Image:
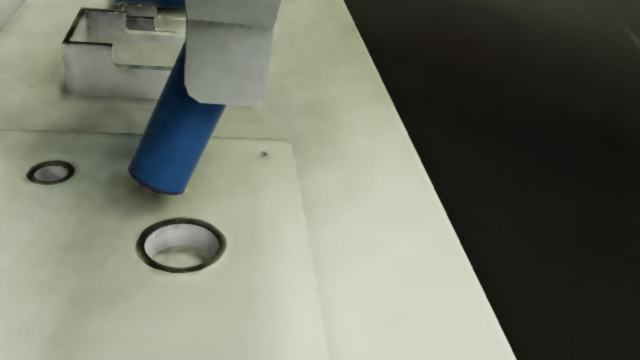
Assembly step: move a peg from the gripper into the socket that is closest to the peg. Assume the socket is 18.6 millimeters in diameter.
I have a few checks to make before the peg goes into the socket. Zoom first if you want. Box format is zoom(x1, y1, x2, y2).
zoom(0, 70, 290, 360)
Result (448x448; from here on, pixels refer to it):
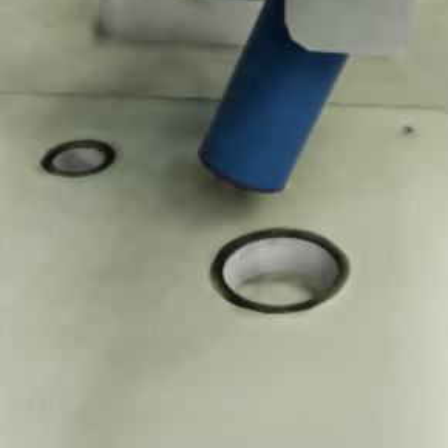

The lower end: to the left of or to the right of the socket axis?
Left

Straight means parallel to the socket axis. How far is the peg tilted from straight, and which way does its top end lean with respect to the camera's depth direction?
8 degrees, top end away from the camera

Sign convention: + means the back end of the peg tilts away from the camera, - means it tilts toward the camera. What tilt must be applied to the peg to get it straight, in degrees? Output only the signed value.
-8

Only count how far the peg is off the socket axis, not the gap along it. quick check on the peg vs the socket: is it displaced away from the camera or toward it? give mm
away from the camera, 13.1 mm

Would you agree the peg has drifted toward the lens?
No

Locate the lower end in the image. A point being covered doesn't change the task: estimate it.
(241, 169)

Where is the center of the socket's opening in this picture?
(281, 267)

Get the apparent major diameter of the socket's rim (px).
115

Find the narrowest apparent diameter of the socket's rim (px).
71

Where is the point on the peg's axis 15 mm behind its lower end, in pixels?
(277, 93)

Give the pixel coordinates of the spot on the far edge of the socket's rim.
(279, 233)

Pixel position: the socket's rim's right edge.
(338, 265)

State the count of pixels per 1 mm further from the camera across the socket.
3.8

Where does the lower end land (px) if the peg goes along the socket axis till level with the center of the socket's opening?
(242, 222)

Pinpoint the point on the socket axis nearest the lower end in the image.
(281, 213)
